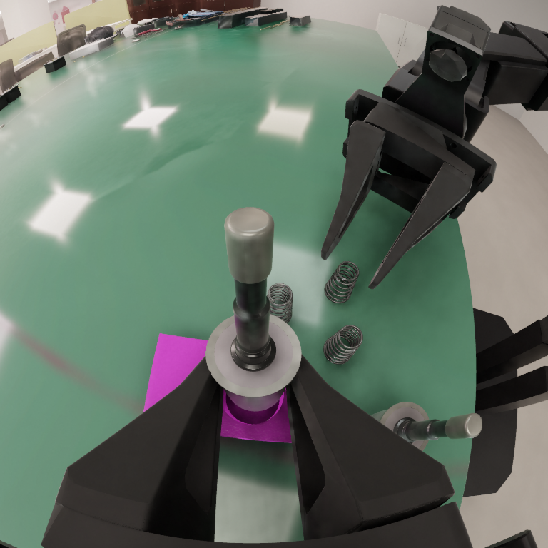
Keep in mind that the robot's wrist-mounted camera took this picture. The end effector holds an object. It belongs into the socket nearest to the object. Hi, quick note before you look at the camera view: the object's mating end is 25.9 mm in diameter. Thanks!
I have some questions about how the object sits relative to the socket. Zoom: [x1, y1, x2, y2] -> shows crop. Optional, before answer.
[150, 200, 430, 480]
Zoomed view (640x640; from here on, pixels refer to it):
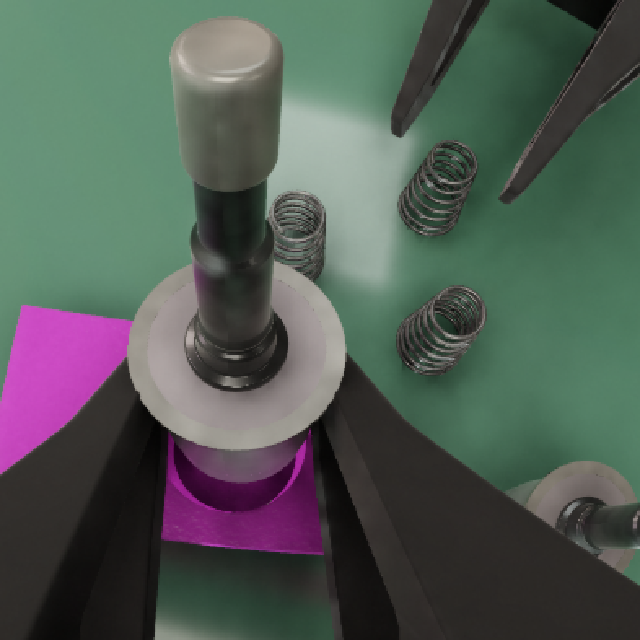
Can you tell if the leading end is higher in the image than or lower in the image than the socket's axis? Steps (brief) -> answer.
Leading end at (240, 420), socket at (231, 440)
Gap along the axis ≈ 10.6 mm
Pushed straight in, it lands at (240, 427)
Its miss has a component of 12.5 px up in the image
Scale that way ≈ 4.83 px/mm
Offset = 12.5 / 4.83 = 2.6 mm
Answer: higher
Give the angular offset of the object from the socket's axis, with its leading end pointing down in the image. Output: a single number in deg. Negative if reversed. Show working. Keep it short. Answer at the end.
Leading end at (240, 420)
50 mm back along its center line: (233, 280)
If it were straight, that would be at (234, 355)
The difference has a component of 77.3 px up in the image
At about 8.42 px/mm, that's 77.3 / 8.42 = 9.2 mm
Its upper end leans asin(9.2 / 50) = 11° that way, so its leading end points down in the image
Answer: 11
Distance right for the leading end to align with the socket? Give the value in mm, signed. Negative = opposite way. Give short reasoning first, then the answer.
Leading end at (240, 420), socket at (231, 440)
Gap along the axis ≈ 10.6 mm
Pushed straight in, it lands at (240, 427)
Its miss has a component of 8.9 px right
Scale that way ≈ 5.01 px/mm
Offset = 8.9 / 5.01 = 1.8 mm
Answer: -1.8
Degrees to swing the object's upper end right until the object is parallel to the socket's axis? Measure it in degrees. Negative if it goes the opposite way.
0
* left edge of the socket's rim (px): (157, 436)
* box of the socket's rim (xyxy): [157, 369, 306, 512]
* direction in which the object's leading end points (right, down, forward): [-0.04, 0.67, 0.74]
